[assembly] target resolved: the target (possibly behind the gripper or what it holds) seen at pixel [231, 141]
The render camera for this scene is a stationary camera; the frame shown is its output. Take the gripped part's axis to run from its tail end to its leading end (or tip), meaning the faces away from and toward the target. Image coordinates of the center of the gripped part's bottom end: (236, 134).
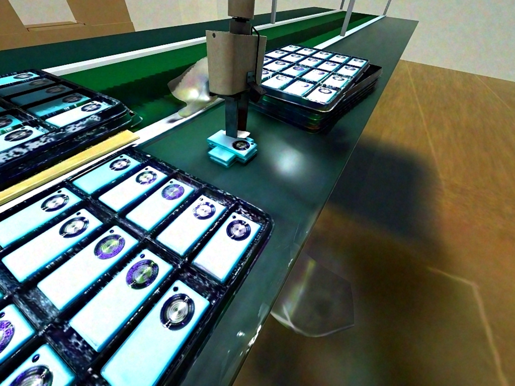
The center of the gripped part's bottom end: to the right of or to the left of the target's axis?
Right

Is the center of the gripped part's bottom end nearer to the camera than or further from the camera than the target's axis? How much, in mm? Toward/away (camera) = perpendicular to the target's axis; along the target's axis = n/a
Can't tell exactly from this view: probably between 4.0 mm further and 21.0 mm further. I'd look again from closer, or from another side.

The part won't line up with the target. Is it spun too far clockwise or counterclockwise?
It's spun 6° too far counterclockwise.

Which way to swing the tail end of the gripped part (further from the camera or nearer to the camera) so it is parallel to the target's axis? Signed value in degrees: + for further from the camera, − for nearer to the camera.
-11

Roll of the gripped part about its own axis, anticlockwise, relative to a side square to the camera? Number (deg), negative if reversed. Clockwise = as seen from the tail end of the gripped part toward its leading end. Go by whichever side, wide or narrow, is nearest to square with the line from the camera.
-31

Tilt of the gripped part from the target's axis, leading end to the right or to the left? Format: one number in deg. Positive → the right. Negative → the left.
2

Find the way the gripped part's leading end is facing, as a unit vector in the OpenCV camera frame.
[-0.01, 0.80, 0.60]

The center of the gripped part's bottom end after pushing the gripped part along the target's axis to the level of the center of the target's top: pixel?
(236, 138)

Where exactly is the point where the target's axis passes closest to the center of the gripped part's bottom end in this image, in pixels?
(231, 136)
